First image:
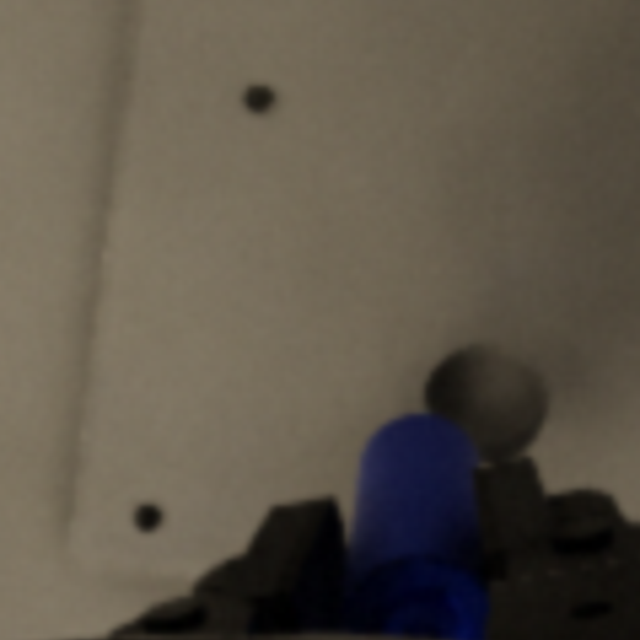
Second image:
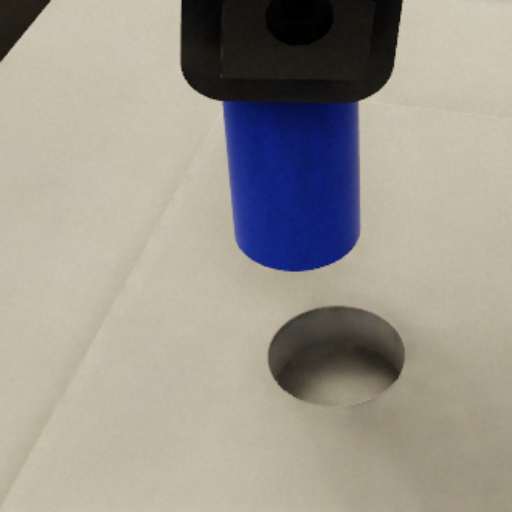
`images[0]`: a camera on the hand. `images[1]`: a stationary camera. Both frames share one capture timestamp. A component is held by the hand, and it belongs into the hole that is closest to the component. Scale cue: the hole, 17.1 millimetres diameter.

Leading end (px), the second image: x=297, y=231
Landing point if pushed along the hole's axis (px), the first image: x=420, y=442
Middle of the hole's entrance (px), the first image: x=485, y=404
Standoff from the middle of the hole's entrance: 12.3 mm
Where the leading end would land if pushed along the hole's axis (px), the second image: x=302, y=301

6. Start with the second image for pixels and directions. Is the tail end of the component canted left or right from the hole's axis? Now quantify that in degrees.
Right, 1 degree
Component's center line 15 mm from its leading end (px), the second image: x=292, y=137
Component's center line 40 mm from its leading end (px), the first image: x=420, y=597
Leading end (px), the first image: x=420, y=472
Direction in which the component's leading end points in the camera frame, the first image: [-0.02, -0.14, 0.99]
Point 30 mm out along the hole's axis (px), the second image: x=327, y=167
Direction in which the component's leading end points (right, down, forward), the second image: [0.05, 0.80, 0.60]

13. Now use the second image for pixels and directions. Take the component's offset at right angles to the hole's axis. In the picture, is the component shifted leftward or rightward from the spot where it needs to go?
It's shifted leftward.

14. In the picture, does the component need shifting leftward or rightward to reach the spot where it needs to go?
It needs shifting rightward.

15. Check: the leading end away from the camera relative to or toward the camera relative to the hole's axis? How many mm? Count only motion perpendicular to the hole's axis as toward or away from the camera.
Away, 9.9 mm

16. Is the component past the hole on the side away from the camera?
Yes
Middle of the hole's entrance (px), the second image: x=336, y=353
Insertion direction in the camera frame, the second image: [0.06, 0.80, 0.60]

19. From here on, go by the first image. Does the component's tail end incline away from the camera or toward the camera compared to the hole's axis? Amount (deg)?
Toward, 1 degree

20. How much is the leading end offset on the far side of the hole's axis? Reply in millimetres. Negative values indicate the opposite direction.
4.9

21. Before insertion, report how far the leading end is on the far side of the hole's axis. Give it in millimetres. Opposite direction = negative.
4.9
